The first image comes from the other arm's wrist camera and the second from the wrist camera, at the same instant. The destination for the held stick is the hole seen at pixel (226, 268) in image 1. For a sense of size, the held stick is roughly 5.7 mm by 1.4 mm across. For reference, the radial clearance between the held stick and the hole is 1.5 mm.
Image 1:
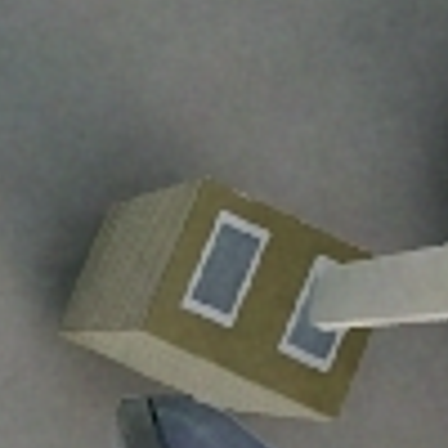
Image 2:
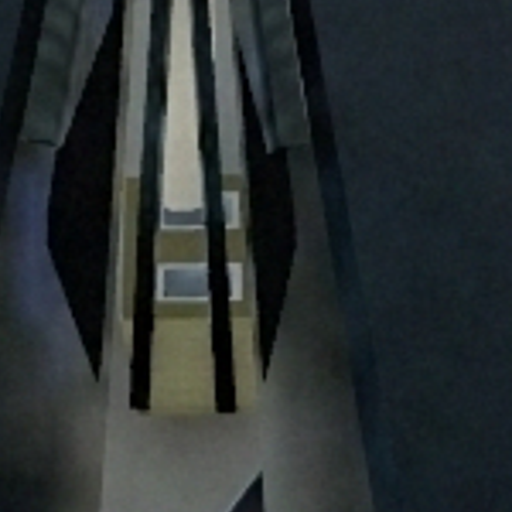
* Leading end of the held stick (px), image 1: (319, 299)
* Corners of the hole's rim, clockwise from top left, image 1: (222, 221), (261, 239), (229, 316), (190, 298)
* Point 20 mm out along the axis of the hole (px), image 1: (273, 262)
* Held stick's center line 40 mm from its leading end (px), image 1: (440, 282)
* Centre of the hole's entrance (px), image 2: (197, 211)
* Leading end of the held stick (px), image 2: (187, 205)
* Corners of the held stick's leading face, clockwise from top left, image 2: (166, 203), (207, 197), (209, 207), (168, 212)
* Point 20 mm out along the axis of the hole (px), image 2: (195, 154)
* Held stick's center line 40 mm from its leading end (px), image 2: (184, 58)
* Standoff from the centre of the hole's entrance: 17 mm
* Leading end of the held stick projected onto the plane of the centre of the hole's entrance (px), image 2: (190, 250)
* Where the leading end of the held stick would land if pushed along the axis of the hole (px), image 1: (275, 302)
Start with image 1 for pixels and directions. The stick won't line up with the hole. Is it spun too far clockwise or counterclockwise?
It's spun 8° too far counterclockwise.
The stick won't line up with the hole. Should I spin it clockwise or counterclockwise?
Spin it 8° clockwise.
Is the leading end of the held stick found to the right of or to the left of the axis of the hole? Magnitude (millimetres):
Right, 5 mm
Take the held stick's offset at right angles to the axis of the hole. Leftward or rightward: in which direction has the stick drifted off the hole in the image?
Rightward
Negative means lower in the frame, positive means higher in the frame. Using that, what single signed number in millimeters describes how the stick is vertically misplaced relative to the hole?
-3 mm
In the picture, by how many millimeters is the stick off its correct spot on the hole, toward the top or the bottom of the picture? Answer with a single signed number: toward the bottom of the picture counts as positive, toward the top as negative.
+3 mm
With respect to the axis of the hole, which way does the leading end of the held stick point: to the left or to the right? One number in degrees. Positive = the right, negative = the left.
1
